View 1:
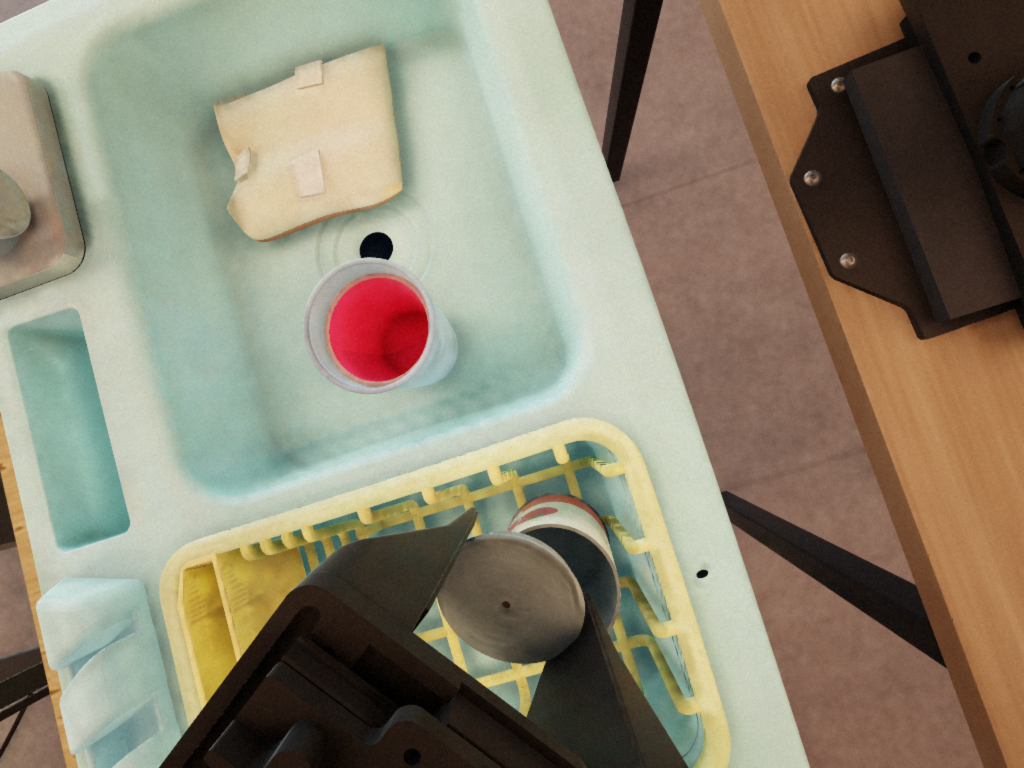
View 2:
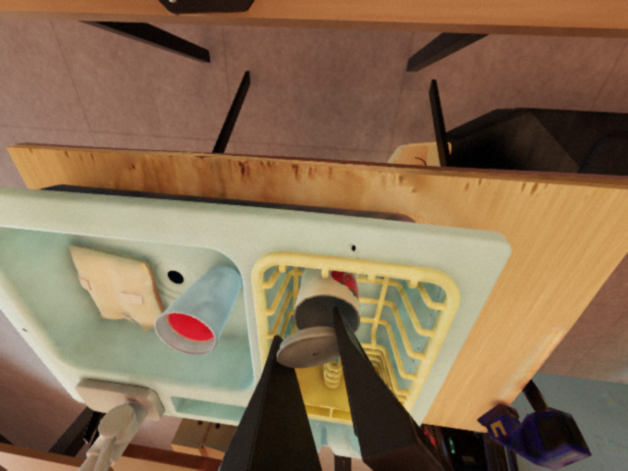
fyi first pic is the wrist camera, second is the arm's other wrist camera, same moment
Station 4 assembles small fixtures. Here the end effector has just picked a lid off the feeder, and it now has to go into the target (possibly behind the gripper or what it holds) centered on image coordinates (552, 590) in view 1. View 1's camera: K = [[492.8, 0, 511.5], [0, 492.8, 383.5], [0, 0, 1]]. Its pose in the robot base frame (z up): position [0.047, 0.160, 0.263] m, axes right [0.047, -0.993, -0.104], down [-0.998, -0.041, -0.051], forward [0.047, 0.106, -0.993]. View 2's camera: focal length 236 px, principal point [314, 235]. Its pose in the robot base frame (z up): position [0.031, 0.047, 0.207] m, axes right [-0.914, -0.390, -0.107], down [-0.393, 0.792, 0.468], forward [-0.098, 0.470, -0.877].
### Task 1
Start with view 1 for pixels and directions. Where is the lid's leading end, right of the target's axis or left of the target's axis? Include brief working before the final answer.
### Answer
Leading end at [512, 587], target at [552, 590]
Gap along the axis ≈ 10.5 mm
Pushed straight in, it lands at [515, 576]
Its miss has a component of 39.0 px left
Scale that way ≈ 3.01 px/mm
Offset = 39.0 / 3.01 = 13.0 mm
So: left
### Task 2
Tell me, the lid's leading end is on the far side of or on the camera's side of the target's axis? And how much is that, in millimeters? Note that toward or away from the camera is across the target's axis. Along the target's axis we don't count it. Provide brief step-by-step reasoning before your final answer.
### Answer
View 1: leading end at [512, 587], target at [552, 590]
View 2: leading end at [312, 342], target at [326, 319]
Let g be the gap along the axis, d the offset away from view 1's camera, and s the offset to the right in view 1
s ≈ -12.9 mm
In view 1 it looks 0.2 mm out along the axis: 0.34 g + 0.94 d + 0.1 s = 0.2
In view 2 it looks 14.7 mm out along the axis: 0.74 g + 0.32 d - 0.59 s = 14.7
Solving: g = 10.5 mm, d = -2.2 mm
So: 2.2 mm to the camera's side
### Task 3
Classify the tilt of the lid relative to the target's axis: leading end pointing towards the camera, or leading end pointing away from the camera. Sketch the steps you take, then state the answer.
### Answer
If it were straight, the lid would be seen about 20° from end-on
It's seen about 42° from end-on
Its tail end leans 42 - 20 = 22° away from the camera, so its leading end points towards the camera
So: towards
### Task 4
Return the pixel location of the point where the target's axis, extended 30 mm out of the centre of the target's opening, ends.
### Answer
[550, 631]
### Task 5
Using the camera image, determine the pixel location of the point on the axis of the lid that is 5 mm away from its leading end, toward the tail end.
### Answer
[508, 598]
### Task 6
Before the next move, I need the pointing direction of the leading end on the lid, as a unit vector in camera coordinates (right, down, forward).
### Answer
[0.23, -0.29, 0.93]
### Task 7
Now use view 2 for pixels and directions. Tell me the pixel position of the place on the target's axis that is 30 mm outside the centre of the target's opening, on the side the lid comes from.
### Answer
[323, 361]
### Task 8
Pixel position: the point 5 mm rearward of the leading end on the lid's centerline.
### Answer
[313, 350]
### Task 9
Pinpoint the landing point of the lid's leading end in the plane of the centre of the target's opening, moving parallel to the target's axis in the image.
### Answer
[313, 328]
